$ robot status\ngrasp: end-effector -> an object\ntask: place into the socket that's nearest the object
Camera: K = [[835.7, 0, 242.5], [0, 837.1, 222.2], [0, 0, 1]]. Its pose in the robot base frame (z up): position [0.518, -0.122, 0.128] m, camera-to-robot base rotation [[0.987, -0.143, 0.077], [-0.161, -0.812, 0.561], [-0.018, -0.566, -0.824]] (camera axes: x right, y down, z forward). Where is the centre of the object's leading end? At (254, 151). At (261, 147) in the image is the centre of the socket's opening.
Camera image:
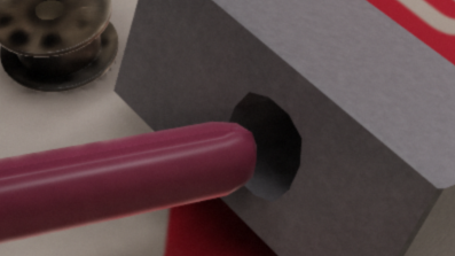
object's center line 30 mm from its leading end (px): (58, 189)
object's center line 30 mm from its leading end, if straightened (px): (87, 192)
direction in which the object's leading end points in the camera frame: [0.90, -0.21, 0.39]
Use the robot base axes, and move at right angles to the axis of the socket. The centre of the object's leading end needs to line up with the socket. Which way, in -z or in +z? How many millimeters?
0.0 mm
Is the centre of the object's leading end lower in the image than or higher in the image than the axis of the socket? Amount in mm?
lower, 0.4 mm
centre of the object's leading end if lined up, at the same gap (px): (252, 149)
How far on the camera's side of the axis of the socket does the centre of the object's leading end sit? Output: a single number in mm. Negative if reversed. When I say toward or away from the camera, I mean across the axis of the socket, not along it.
0.3
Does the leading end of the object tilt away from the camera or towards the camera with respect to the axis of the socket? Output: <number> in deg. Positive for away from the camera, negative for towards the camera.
-19
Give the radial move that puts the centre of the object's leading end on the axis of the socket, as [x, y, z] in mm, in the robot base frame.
[-0.2, 0.4, 0.0]
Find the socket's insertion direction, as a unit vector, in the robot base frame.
[0.78, 0.44, -0.43]
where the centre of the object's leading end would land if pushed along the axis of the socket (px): (263, 149)
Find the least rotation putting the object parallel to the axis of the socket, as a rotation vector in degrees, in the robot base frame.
[0, 14, 13]
